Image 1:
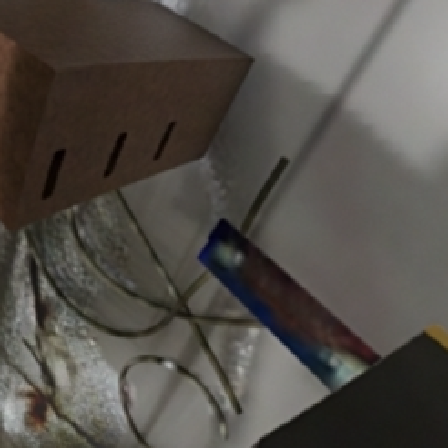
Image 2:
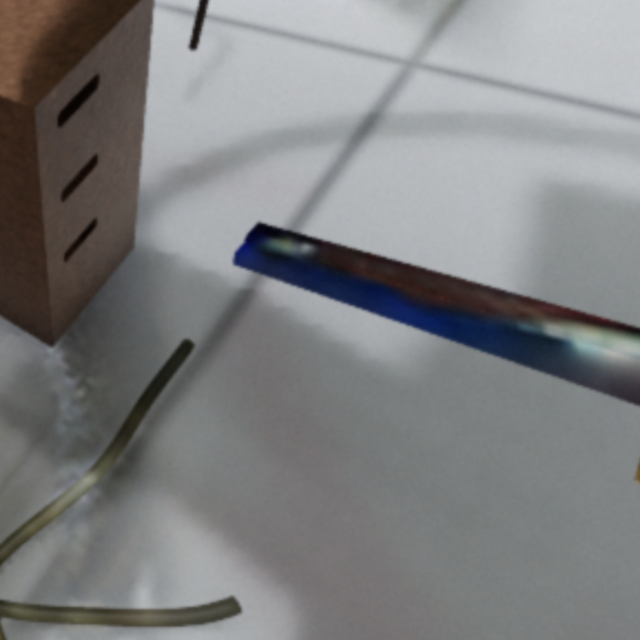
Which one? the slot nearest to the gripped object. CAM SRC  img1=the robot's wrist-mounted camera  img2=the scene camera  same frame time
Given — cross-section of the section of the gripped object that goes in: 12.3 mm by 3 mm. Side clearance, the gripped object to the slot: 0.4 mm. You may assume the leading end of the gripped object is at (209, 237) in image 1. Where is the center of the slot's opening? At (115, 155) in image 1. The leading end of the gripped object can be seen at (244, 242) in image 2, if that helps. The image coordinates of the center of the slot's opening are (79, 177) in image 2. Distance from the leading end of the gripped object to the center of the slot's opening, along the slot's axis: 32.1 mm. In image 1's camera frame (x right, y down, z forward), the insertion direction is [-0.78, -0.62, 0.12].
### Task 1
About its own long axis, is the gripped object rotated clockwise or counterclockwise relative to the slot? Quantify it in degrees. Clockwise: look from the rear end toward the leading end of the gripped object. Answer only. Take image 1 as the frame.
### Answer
Clockwise, 15°
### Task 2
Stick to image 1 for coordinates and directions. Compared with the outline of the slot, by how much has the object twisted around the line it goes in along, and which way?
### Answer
Clockwise, 15°.
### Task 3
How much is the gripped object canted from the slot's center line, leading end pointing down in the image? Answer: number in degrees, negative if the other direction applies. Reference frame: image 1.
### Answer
-5
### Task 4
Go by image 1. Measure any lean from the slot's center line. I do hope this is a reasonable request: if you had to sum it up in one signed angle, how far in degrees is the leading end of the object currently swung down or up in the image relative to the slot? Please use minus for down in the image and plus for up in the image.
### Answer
+5°
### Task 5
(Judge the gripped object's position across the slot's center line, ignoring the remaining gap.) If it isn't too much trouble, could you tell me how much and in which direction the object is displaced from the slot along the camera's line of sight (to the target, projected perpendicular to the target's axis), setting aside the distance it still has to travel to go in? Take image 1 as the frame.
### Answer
1.7 mm toward the camera
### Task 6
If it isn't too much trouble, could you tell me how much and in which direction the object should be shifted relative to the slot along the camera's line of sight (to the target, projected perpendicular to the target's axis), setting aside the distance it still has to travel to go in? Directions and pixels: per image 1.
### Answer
1.7 mm away from the camera
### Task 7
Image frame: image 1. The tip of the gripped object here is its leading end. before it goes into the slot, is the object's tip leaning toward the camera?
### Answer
no
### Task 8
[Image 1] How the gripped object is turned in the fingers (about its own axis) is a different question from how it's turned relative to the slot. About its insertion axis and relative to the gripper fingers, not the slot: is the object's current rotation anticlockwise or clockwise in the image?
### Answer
clockwise
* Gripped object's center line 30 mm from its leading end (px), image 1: (309, 330)
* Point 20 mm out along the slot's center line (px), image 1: (175, 201)
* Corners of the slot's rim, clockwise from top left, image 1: (118, 134), (128, 131), (111, 175), (101, 178)
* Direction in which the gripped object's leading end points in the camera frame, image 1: [-0.70, -0.67, 0.26]
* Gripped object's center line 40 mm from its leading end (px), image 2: (570, 343)
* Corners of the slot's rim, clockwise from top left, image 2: (97, 151), (97, 164), (61, 204), (60, 192)
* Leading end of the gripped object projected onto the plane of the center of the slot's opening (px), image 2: (78, 171)
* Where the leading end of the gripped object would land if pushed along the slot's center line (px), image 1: (108, 158)
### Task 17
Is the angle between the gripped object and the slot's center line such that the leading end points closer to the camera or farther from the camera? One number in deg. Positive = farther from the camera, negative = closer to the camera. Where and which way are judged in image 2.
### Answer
7
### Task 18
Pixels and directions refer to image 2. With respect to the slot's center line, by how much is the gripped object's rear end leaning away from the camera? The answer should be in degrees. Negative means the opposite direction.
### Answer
-7
